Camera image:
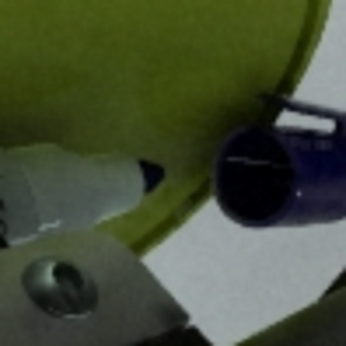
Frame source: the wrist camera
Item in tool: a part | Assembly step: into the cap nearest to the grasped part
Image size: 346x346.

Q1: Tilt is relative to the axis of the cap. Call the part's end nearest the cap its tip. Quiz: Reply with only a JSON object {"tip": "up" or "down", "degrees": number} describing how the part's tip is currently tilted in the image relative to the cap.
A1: {"tip": "up", "degrees": 9}
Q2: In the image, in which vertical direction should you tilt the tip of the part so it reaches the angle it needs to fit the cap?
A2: Down
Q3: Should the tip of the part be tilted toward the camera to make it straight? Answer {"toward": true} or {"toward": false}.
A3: {"toward": false}
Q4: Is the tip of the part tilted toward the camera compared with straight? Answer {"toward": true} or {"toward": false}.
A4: {"toward": true}
